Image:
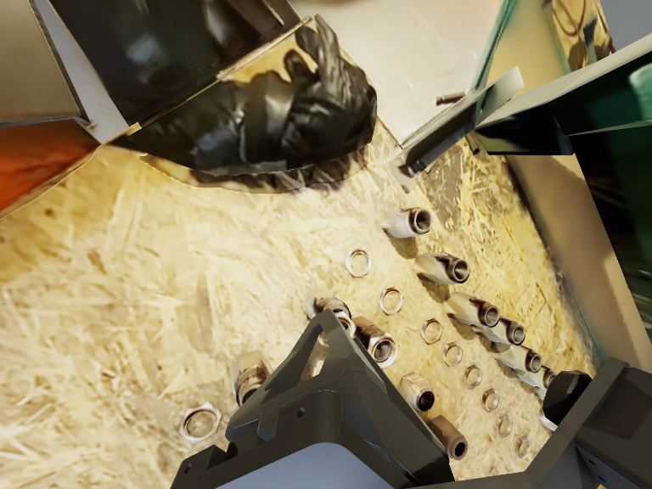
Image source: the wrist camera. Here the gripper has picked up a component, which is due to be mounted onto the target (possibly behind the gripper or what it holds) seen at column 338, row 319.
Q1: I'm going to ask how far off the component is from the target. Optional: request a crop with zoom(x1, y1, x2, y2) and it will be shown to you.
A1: zoom(290, 280, 390, 380)
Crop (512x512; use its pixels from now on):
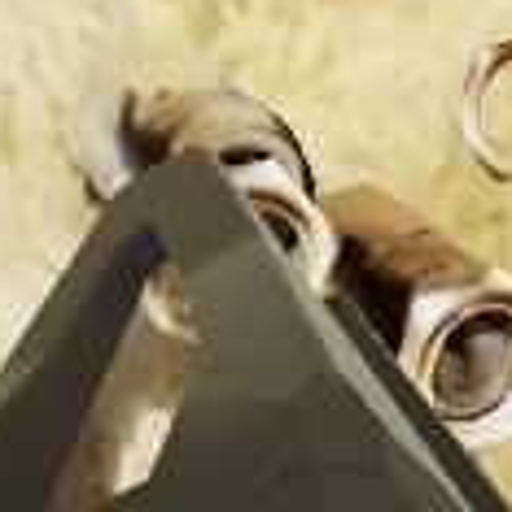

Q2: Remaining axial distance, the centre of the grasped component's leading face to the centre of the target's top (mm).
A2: 9.2 mm

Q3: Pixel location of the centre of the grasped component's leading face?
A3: [229, 252]

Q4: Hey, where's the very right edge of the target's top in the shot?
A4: [316, 192]

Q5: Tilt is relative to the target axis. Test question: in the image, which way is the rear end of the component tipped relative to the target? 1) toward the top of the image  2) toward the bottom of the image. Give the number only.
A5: 2

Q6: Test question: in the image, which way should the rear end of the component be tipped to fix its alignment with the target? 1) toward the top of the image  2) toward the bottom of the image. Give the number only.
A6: 1

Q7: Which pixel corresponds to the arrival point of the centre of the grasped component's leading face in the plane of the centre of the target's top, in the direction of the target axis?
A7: [202, 229]

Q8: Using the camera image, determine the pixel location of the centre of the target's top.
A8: [248, 200]

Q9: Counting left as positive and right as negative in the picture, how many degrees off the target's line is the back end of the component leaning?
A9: 9.8°

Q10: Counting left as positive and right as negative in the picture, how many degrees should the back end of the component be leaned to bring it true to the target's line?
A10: -9.8°

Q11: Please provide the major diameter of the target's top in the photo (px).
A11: 153 px

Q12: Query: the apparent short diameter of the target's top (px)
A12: 132 px

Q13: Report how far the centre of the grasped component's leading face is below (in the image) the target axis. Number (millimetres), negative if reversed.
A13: 3.3

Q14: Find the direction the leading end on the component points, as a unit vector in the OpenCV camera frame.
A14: [-0.19, -0.25, 0.95]
